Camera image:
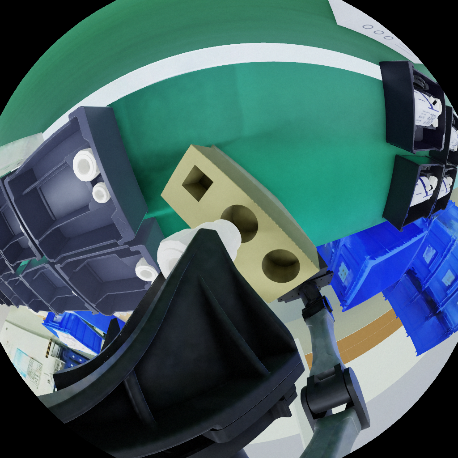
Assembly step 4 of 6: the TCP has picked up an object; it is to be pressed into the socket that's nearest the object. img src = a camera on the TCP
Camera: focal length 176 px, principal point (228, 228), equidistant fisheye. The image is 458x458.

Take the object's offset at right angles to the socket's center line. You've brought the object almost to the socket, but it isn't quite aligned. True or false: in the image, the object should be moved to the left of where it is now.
False

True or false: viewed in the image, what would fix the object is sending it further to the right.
True

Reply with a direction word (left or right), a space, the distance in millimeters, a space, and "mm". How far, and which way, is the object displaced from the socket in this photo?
left 2 mm

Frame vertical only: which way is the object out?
Toward the bottom
